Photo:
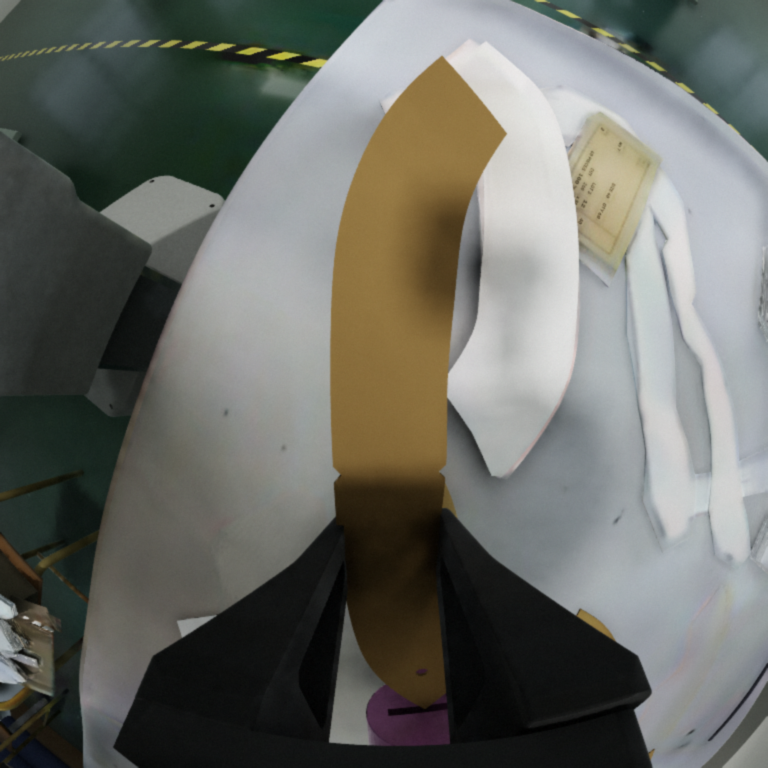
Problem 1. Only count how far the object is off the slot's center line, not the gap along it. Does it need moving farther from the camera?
Yes.
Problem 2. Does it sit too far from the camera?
No.
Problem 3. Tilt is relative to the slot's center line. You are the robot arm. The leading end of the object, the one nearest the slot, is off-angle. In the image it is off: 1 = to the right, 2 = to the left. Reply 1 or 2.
2
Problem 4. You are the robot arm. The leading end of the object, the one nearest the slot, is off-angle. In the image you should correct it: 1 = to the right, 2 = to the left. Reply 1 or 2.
1
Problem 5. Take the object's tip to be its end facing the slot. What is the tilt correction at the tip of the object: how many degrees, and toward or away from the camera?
11° toward the camera
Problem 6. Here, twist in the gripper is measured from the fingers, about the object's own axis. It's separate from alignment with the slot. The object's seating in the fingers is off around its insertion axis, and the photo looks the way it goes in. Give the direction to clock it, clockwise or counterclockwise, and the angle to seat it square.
clockwise, 7°
